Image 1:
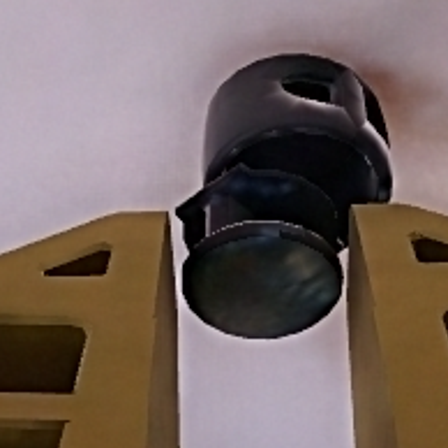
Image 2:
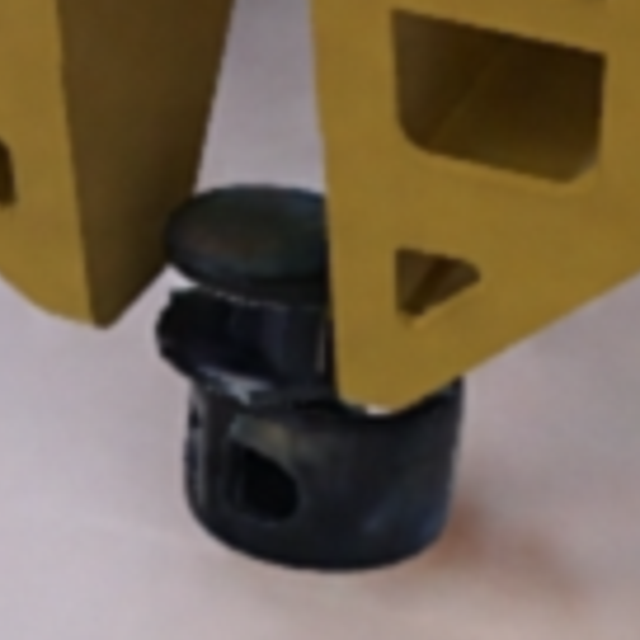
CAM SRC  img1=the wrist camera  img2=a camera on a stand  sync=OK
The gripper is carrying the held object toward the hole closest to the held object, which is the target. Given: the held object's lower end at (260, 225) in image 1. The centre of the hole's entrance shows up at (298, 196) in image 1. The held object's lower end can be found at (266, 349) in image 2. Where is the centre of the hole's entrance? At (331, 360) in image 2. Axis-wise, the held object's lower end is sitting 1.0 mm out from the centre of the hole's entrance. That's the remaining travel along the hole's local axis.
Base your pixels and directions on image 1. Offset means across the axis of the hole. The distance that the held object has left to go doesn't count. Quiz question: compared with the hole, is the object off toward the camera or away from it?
Away from it

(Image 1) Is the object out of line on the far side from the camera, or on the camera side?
On the far side from the camera, 2 mm.

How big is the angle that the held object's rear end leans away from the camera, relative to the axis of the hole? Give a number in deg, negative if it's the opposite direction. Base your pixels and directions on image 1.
+1.4
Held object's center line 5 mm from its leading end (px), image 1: (261, 267)
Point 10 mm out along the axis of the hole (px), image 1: (303, 279)
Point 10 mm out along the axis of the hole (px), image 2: (345, 205)
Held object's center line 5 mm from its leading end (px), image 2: (273, 272)
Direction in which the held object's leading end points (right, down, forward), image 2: [-0.13, 0.81, 0.57]
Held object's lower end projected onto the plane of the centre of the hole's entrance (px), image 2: (265, 363)
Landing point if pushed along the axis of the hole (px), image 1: (260, 217)
